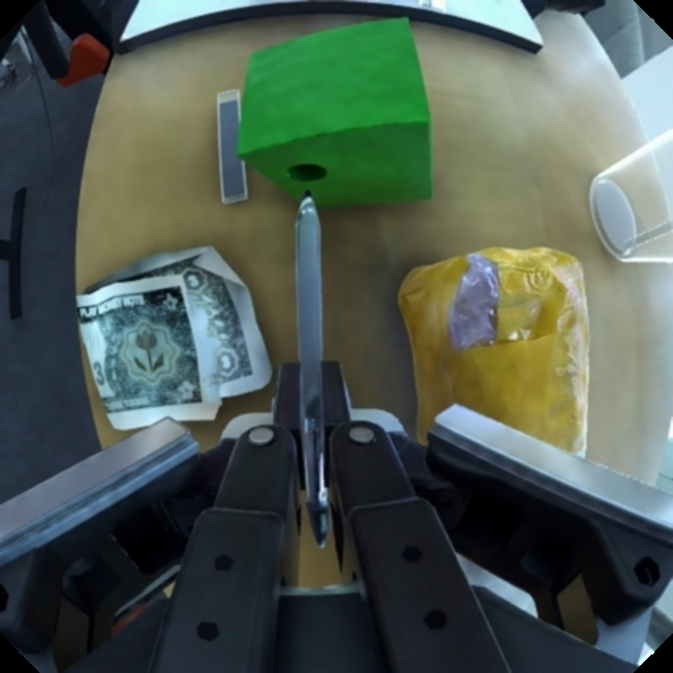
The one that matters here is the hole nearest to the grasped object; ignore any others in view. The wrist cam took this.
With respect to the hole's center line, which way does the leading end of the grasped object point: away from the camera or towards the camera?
towards
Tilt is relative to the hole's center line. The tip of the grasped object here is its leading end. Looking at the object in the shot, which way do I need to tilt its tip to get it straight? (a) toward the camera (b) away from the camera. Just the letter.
b
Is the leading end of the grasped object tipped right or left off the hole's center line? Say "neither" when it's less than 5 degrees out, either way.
neither
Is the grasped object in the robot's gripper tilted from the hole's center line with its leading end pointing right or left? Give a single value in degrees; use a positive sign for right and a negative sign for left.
-0.5
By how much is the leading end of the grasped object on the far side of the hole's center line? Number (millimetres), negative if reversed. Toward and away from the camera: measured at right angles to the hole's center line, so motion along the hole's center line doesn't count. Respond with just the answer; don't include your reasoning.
-1.6
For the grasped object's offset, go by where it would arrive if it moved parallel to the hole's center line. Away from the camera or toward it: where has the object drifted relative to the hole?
Toward it
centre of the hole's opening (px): (306, 173)
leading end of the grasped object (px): (307, 190)
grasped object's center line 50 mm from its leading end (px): (311, 343)
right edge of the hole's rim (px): (327, 173)
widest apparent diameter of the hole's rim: 42 px
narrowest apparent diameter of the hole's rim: 17 px
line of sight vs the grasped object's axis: 73.9 degrees
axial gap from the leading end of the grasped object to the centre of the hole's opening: 7.3 mm
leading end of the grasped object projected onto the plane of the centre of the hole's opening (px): (307, 171)
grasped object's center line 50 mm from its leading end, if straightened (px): (310, 346)
